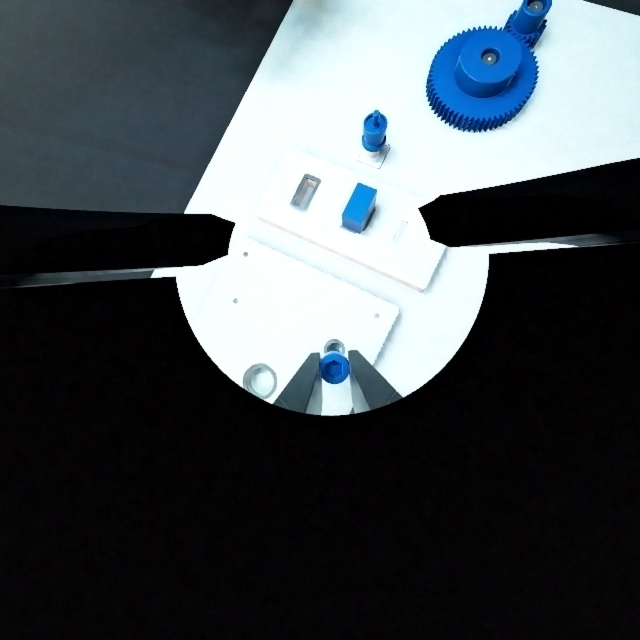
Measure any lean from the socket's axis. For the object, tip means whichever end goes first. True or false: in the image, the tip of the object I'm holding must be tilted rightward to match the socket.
True

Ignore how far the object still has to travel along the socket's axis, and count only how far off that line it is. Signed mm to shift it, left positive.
1.6 mm

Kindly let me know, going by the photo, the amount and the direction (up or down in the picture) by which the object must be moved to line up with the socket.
Up, 3.5 mm

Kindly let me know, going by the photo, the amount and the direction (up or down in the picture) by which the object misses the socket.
Down, 3.5 mm

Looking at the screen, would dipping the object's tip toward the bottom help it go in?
Yes

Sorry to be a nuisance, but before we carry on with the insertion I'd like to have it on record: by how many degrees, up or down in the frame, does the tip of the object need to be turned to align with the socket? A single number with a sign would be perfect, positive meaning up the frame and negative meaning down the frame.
-7°
